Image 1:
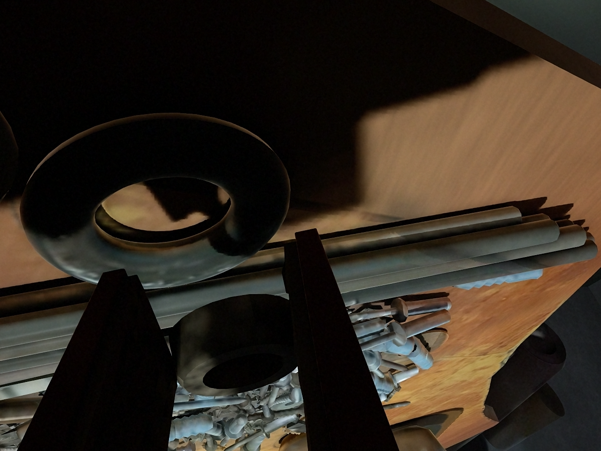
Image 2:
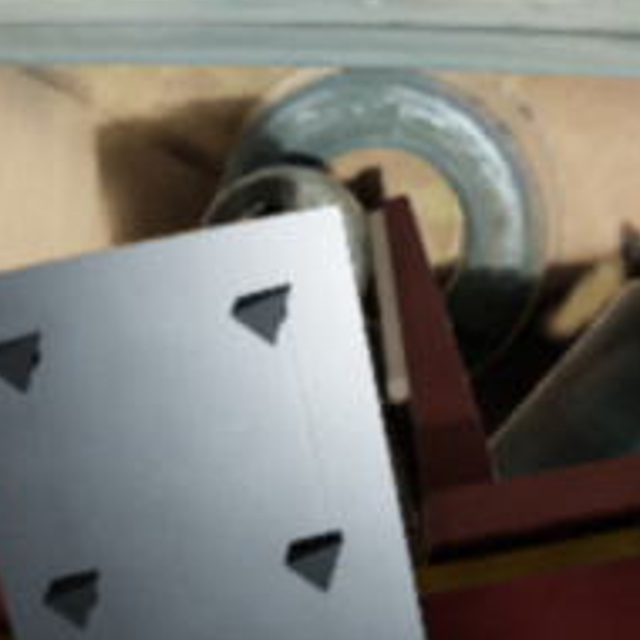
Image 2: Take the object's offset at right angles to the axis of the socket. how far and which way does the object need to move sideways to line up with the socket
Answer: 9 mm right
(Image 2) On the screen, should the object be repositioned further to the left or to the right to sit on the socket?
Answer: It should be repositioned further to the right.
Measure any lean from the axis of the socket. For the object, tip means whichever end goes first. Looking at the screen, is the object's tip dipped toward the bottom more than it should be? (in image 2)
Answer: No
